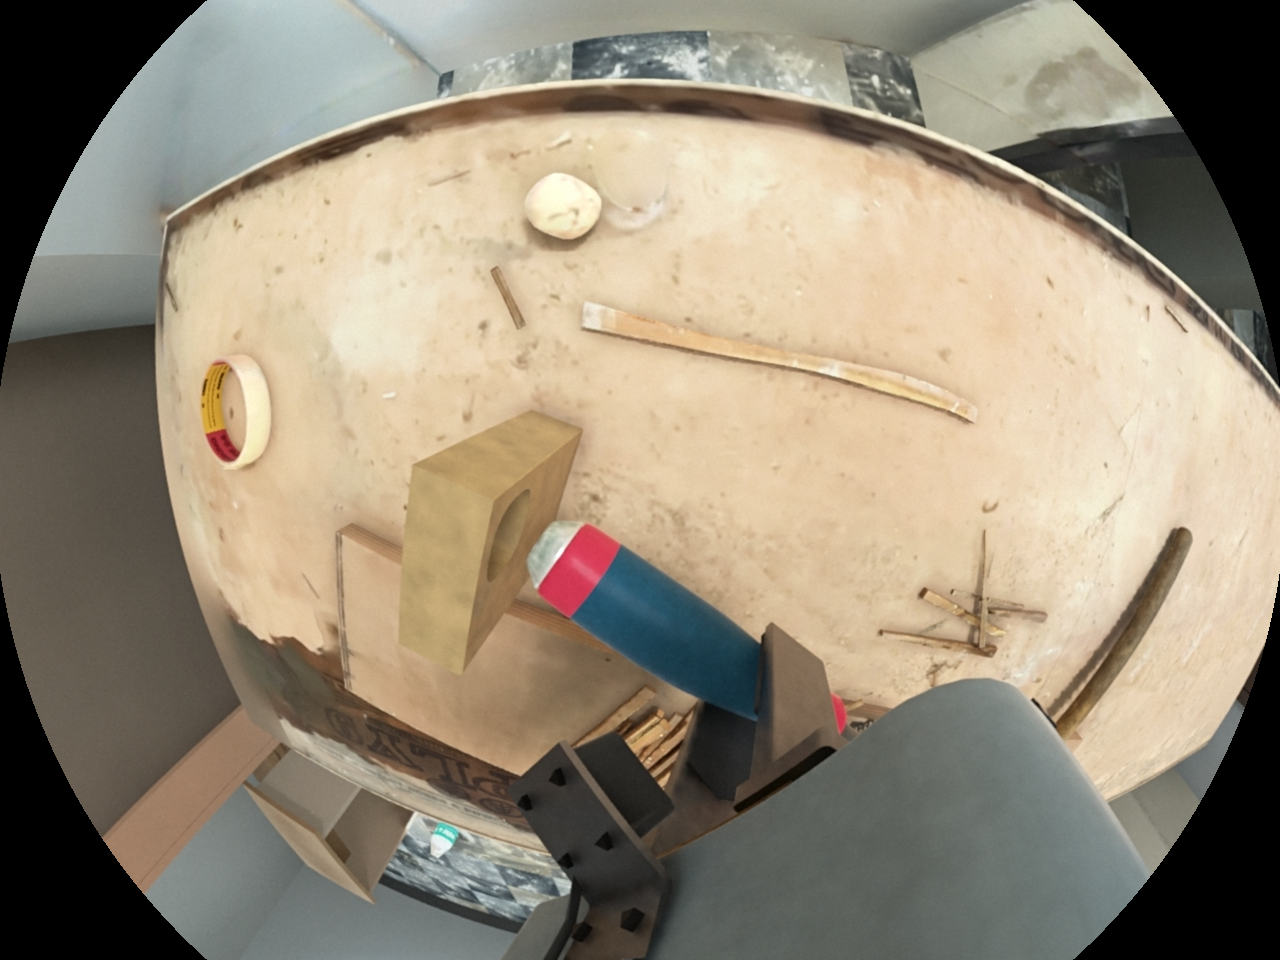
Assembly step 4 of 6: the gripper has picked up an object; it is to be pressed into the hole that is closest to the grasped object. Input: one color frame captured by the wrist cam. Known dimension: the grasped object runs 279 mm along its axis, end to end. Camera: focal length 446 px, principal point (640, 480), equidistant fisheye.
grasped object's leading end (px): (538, 539)
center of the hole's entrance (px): (509, 535)
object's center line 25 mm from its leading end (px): (594, 580)
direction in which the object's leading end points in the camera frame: [-0.81, -0.59, -0.03]
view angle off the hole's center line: 76 degrees
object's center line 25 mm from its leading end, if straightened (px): (602, 565)
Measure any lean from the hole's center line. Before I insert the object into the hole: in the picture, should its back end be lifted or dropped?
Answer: Lifted
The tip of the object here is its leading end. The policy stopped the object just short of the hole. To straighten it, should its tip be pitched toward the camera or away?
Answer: Its tip should be pitched away from the camera.
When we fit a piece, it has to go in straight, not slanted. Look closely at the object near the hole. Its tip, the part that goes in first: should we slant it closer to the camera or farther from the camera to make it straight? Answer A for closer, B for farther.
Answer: B
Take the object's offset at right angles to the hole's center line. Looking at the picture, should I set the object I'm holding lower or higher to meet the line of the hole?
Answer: lower
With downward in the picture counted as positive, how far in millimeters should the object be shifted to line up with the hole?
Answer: +3 mm
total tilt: 15 degrees
